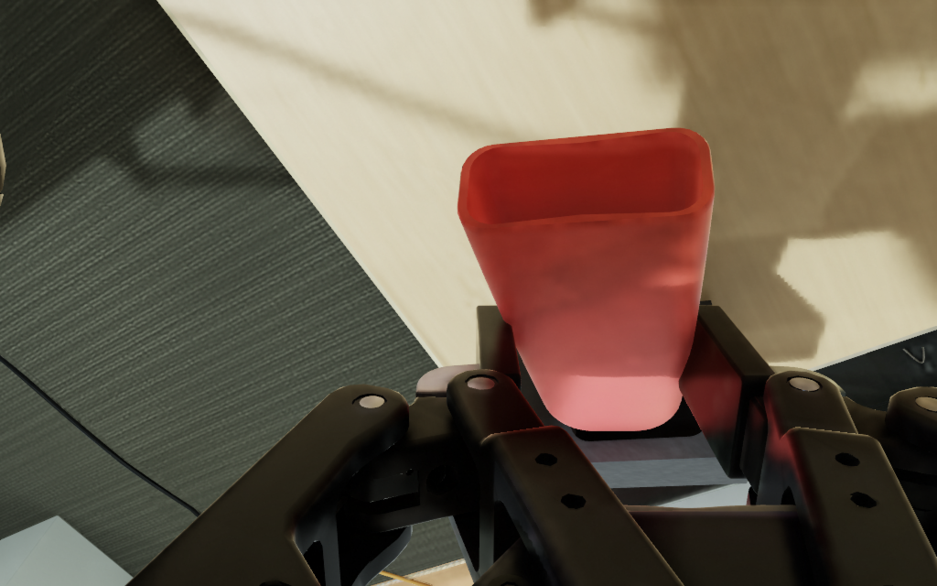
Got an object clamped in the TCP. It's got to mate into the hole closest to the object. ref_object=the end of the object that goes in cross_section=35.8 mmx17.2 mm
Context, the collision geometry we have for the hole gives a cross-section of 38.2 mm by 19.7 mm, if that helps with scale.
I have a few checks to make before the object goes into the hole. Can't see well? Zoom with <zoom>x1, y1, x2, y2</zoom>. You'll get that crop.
<zoom>397, 20, 937, 560</zoom>
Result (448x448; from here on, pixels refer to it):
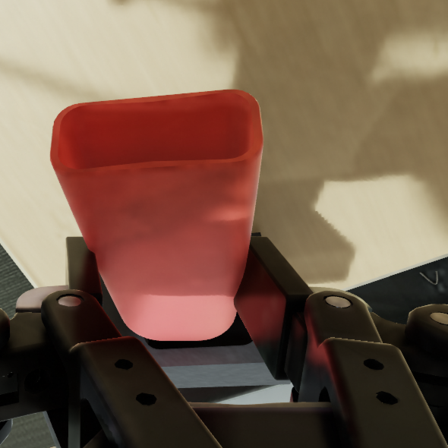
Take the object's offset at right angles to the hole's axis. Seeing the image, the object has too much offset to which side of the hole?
The left
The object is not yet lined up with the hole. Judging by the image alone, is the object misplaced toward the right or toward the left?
Toward the left
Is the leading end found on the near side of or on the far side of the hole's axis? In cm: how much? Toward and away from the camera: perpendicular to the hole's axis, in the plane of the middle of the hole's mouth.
0.01 cm to the near side
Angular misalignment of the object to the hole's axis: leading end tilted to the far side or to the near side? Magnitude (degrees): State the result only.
4° to the far side
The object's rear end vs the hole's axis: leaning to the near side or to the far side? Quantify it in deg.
4° to the near side
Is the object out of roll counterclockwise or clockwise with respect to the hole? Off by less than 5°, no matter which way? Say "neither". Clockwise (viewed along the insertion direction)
neither
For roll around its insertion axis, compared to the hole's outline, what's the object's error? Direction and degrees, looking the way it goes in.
Clockwise 2°
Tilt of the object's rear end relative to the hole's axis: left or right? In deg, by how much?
1° right
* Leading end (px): [180, 321]
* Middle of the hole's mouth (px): [198, 320]
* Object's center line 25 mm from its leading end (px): [175, 292]
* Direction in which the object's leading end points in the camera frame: [0.22, 0.50, 0.84]
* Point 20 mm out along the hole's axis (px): [194, 293]
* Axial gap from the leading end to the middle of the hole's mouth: 0.12 cm
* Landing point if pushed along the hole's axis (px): [180, 323]
